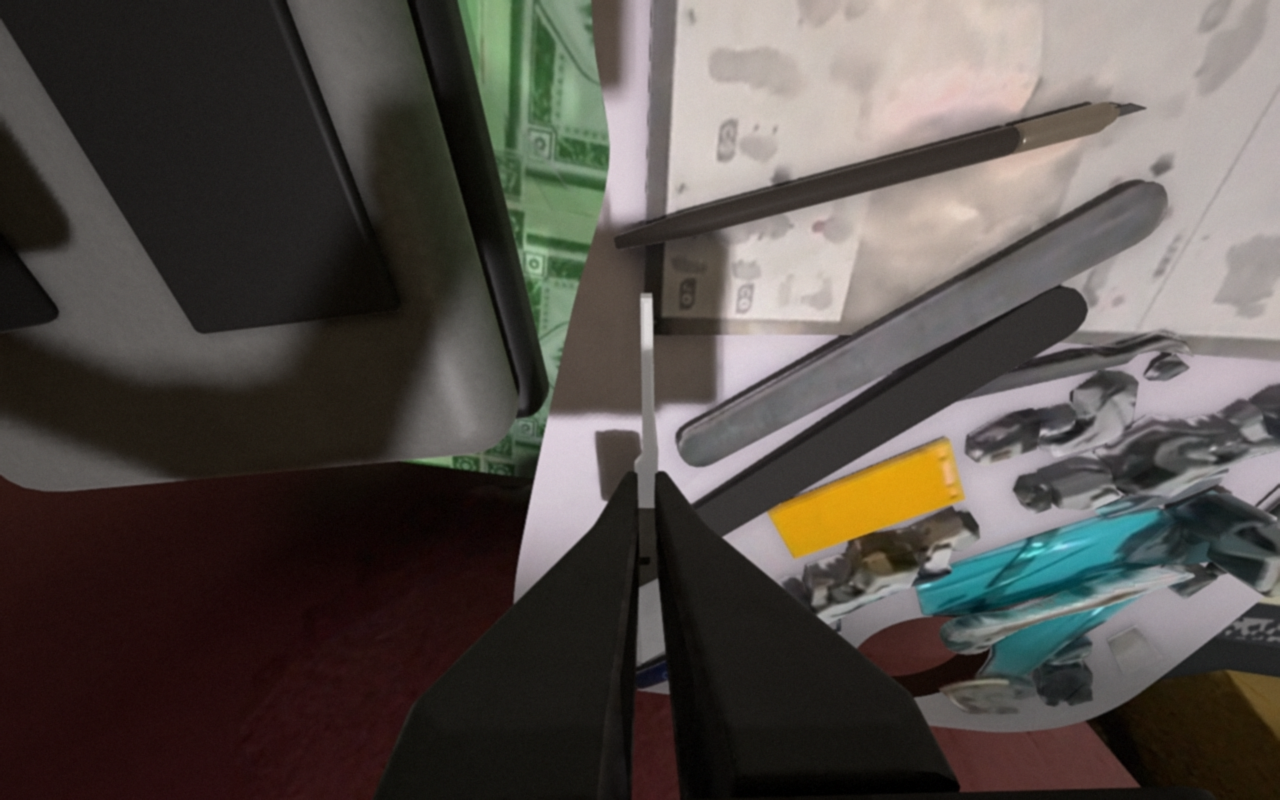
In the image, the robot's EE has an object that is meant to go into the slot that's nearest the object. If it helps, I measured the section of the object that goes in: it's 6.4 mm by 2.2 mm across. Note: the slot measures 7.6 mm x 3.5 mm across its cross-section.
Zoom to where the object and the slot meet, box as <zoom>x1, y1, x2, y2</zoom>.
<zoom>540, 380, 740, 580</zoom>
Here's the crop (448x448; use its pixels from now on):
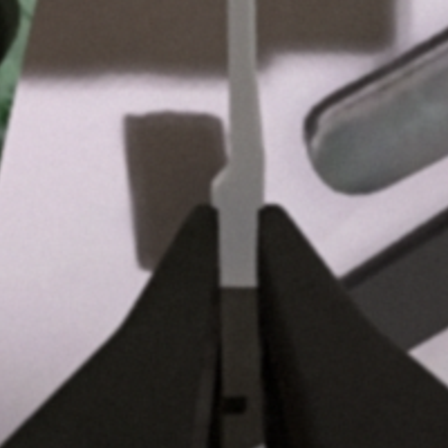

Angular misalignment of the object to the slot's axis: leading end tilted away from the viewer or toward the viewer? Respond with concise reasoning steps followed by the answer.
If it were straight, the object would be seen about 49° from end-on
It's seen about 30° from end-on
Its back end leans 49 - 30 = 19° toward the viewer, so its leading end points away from the viewer
So: Away

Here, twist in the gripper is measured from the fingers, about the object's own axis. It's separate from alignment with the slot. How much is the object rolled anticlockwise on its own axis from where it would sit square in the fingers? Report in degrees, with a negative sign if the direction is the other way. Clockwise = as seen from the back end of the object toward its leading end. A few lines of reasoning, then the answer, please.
Across its leading end, its midline runs from (215, 281) to (261, 281)
Square in the fingers, that would run from (215, 282) to (261, 280)
So it's rolled about 2° clockwise
So: -2

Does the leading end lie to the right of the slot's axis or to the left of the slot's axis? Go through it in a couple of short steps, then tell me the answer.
Leading end at (238, 281), slot at (220, 405)
Gap along the axis ≈ 22.7 mm
Pushed straight in, it lands at (244, 403)
Its miss has a component of 23.4 px to the right
Scale that way ≈ 6.89 px/mm
Offset = 23.4 / 6.89 = 3.4 mm
So: Right

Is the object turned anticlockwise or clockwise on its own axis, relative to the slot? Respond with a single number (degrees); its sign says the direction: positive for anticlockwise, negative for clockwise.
0

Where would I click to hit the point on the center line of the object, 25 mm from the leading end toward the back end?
(235, 169)

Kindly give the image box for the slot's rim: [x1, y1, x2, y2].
[194, 395, 247, 415]

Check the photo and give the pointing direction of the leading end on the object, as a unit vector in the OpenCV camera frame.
[0.03, 0.70, 0.71]

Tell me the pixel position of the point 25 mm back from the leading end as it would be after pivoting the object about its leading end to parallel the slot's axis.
(230, 121)
